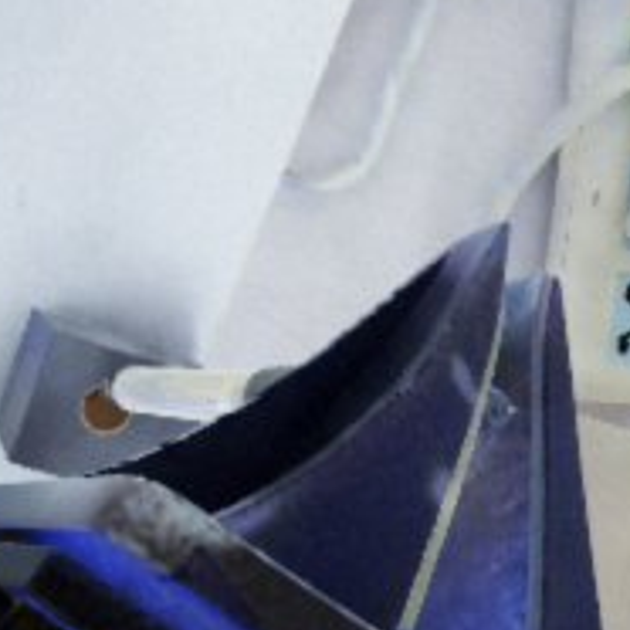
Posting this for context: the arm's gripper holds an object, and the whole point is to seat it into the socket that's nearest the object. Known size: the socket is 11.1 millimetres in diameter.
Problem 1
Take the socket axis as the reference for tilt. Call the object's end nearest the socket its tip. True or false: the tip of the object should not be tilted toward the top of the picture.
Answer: False
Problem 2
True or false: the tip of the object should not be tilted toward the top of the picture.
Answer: False
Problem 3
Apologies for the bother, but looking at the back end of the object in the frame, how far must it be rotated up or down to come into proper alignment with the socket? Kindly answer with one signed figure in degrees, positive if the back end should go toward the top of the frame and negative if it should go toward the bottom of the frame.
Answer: -10°
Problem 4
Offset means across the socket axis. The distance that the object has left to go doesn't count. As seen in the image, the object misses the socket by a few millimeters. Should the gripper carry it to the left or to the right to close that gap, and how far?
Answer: To the left, 2 mm
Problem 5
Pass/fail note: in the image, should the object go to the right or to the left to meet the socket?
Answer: To the left
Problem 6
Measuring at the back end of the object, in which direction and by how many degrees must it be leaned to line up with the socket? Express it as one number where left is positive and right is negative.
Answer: +7°
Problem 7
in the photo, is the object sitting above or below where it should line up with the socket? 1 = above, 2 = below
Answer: 1
